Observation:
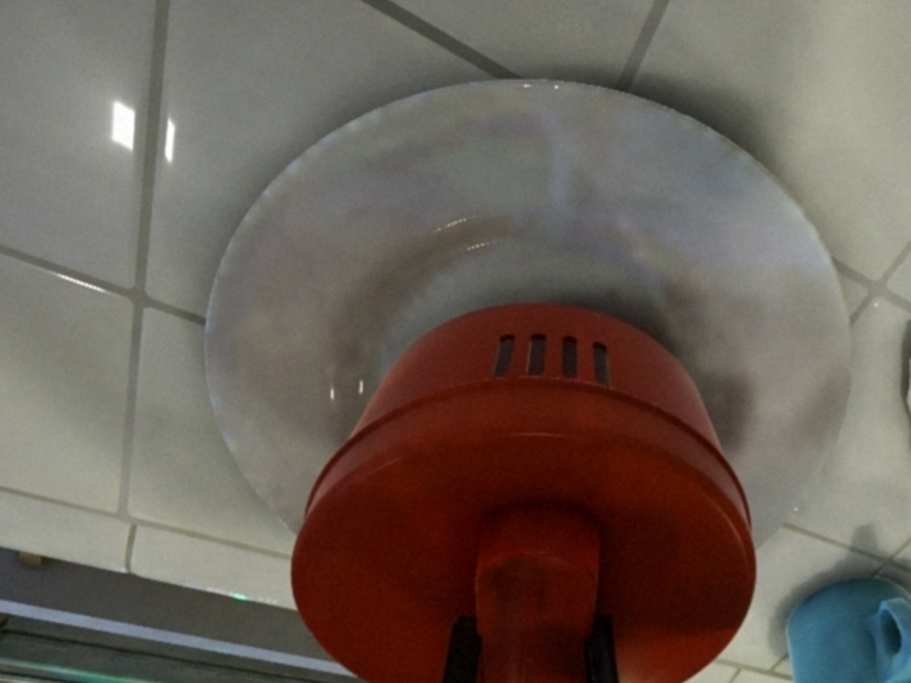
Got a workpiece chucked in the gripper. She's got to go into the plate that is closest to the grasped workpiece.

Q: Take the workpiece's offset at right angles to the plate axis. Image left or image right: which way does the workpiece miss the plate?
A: Image right
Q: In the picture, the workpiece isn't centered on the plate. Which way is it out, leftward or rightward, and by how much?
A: Rightward, 1 mm
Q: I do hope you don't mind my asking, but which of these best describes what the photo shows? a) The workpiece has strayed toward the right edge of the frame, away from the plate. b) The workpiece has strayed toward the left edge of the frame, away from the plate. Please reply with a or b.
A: a
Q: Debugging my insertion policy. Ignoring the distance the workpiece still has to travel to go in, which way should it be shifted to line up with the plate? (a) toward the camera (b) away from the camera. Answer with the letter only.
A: a
